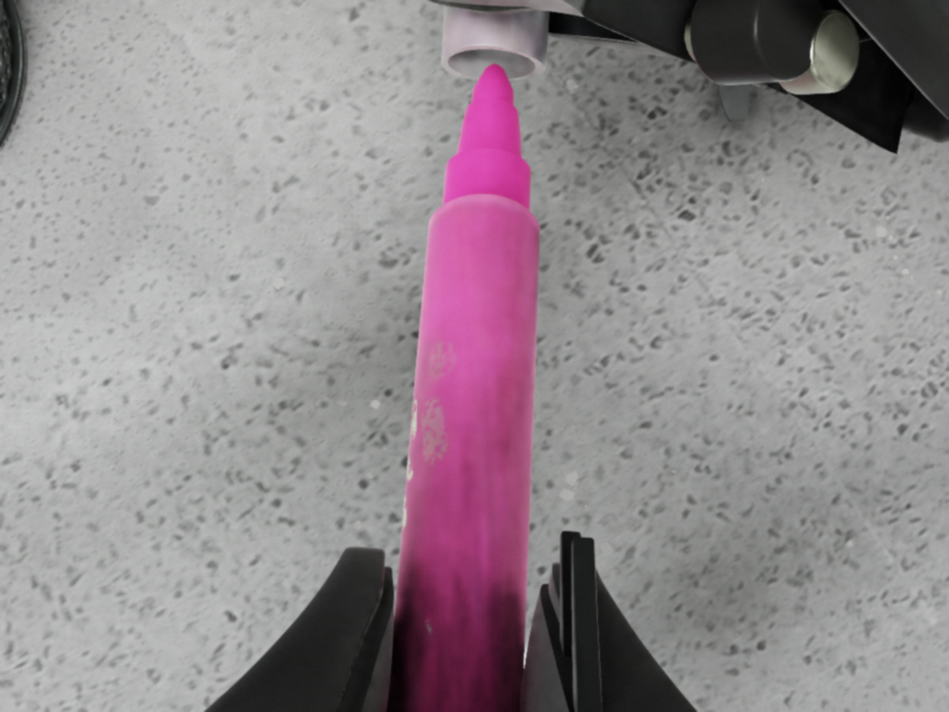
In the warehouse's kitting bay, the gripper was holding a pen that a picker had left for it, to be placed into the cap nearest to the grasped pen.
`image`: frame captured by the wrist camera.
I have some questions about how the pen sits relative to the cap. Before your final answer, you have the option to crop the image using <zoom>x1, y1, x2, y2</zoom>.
<zoom>350, 0, 640, 290</zoom>
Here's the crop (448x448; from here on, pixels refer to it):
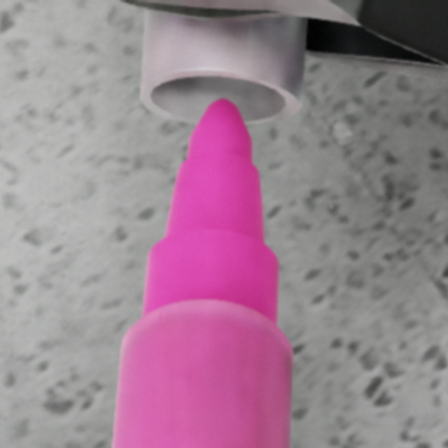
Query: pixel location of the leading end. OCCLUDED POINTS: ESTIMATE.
[223, 102]
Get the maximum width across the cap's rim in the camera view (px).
135
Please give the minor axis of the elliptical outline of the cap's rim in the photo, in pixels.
46
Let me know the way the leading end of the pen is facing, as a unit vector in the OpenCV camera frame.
[0.06, -0.93, 0.37]
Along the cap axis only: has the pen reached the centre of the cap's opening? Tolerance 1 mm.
yes
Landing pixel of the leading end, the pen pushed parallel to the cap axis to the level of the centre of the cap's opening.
[223, 97]
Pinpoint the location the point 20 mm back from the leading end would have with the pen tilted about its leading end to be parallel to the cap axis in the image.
[210, 317]
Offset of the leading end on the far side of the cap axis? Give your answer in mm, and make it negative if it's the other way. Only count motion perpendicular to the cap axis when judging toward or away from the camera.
-0.9
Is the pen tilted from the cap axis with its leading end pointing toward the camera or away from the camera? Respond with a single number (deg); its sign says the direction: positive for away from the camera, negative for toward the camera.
17
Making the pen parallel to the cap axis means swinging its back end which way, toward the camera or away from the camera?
away
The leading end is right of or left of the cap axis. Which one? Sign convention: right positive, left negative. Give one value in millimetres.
0.5
